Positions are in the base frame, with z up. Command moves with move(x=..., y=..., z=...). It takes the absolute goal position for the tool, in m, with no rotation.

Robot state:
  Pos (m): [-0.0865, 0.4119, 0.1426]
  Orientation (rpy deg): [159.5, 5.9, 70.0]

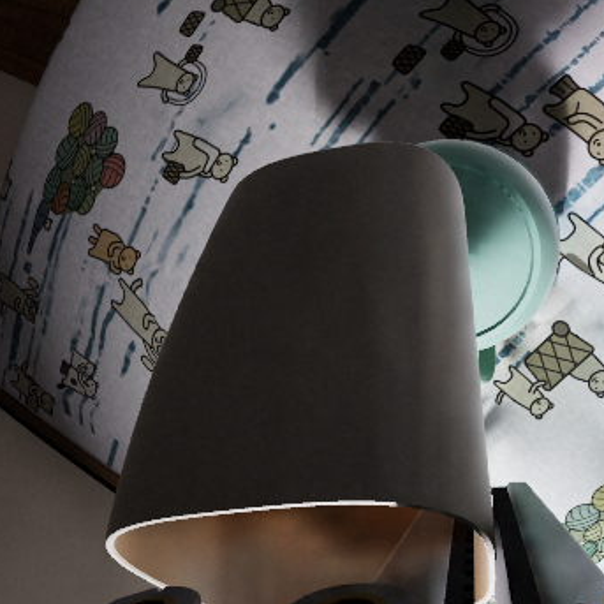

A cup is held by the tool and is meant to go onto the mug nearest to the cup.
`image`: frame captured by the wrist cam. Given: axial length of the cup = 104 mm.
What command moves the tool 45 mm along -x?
move(x=-0.1315, y=0.4119, z=0.1426)
